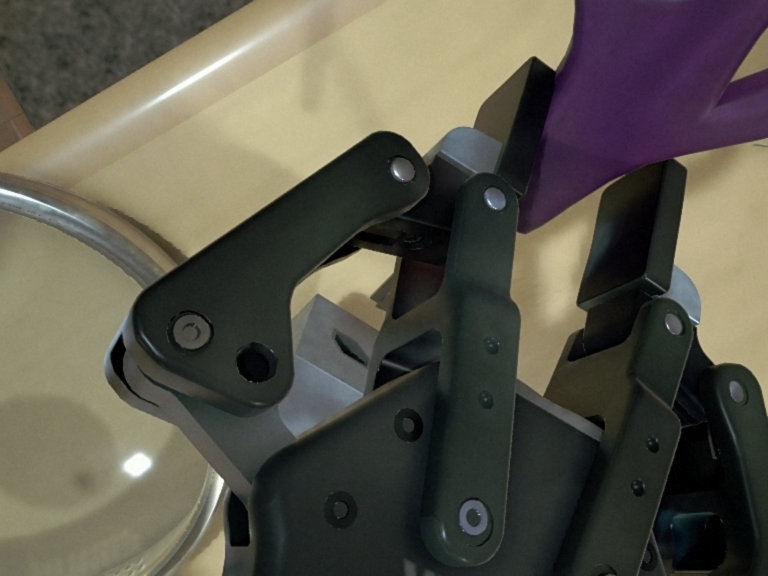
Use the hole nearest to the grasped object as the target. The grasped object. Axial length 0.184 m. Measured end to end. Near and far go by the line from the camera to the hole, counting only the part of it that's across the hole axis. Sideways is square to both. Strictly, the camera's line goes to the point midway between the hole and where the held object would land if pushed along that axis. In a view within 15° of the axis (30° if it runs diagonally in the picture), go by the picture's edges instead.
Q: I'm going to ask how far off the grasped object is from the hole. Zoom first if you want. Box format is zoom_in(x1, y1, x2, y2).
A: zoom_in(300, 260, 410, 370)
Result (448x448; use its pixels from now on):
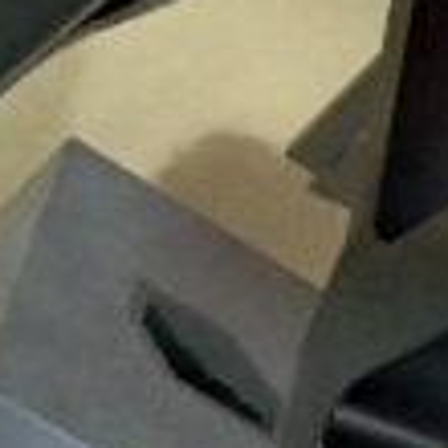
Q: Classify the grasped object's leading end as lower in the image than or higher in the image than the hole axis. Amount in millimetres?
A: higher, 4.7 mm
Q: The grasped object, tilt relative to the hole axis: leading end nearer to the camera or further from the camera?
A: further
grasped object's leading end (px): (326, 186)
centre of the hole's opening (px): (211, 363)
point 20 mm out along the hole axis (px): (340, 251)
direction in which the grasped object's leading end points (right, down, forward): [-0.47, 0.43, 0.77]
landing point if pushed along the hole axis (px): (188, 310)
